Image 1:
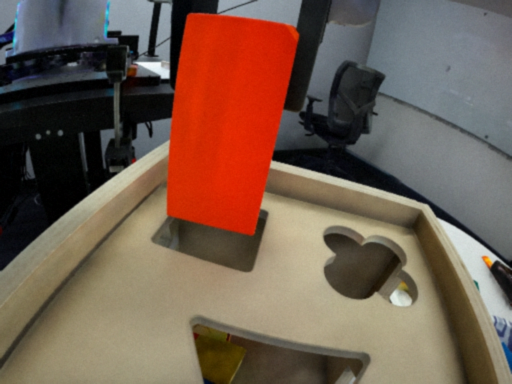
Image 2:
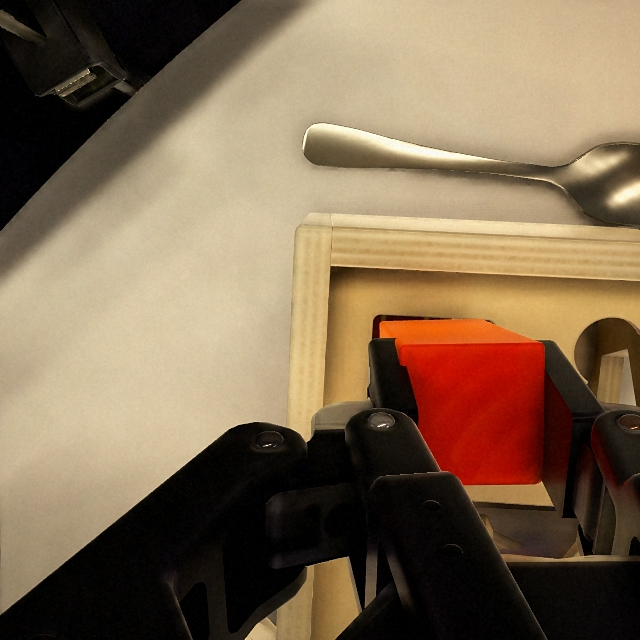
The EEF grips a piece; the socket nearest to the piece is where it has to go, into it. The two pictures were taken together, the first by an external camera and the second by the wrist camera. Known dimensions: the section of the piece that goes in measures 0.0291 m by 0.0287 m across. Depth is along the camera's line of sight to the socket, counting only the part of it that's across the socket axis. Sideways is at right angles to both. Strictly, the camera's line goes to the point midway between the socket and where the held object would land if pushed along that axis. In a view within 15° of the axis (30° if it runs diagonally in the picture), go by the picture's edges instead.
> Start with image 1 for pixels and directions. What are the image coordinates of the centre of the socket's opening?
(215, 225)

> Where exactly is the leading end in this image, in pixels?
(218, 205)

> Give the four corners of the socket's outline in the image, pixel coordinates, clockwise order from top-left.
(190, 190), (269, 211), (251, 273), (148, 240)

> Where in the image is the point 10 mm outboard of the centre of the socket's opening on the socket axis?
(217, 202)

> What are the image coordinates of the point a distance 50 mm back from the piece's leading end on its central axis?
(241, 59)

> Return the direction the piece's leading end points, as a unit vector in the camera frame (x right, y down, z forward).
[-0.18, 0.88, 0.43]

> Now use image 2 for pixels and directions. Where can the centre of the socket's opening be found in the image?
(429, 377)

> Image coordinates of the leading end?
(432, 371)

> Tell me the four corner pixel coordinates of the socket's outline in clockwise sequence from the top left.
(373, 314), (495, 320), (485, 438), (365, 432)

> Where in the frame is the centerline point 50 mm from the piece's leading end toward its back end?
(463, 405)

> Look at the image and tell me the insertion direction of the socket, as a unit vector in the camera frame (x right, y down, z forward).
[0.01, -0.16, 0.99]

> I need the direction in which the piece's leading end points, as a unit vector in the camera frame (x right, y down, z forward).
[0.01, -0.08, 1.00]

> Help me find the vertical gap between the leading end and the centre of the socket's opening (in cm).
0.6 cm

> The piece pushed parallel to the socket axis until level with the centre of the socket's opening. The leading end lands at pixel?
(429, 366)

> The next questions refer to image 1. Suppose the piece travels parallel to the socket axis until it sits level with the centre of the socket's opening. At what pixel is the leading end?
(216, 219)

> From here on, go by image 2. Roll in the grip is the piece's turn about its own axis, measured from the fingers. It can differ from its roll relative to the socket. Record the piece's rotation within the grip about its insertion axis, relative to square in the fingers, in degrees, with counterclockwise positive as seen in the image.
+2°

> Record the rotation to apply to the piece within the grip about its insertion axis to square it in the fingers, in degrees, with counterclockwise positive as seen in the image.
-2°

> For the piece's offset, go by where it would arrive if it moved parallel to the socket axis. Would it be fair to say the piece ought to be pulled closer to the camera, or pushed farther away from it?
pushed

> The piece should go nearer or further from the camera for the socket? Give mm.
Further, 3 mm.

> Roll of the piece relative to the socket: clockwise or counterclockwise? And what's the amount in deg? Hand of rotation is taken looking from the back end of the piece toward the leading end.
Counterclockwise, 5 degrees

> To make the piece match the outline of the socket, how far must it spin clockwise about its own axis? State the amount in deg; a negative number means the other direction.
5

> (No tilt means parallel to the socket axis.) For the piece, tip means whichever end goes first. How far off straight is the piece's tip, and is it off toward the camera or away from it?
4°, away from the camera

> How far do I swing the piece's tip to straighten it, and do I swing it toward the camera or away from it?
4°, toward the camera

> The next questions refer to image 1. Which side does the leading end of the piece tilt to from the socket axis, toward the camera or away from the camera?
Toward

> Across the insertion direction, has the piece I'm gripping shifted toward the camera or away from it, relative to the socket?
It has shifted away from the camera.

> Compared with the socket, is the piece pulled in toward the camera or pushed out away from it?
Pushed out
